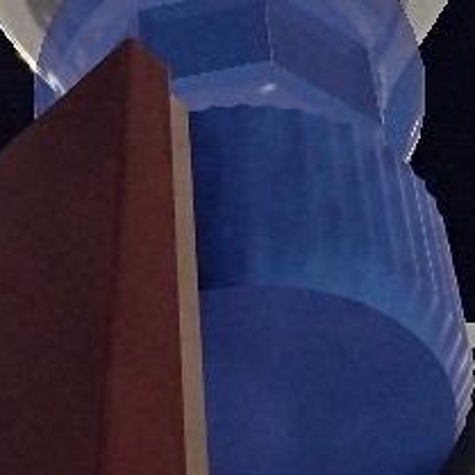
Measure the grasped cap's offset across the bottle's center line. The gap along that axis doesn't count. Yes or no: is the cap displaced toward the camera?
No
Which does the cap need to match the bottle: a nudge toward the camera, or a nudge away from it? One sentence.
It needs a nudge toward the camera.
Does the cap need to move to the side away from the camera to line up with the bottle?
No
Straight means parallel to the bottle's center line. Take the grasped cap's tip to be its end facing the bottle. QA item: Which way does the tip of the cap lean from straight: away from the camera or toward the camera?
The tip leans 8° toward the camera.
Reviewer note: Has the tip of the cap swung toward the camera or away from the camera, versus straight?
The tip has swung 8° toward the camera.
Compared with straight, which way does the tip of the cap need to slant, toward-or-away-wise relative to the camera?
Away from the camera
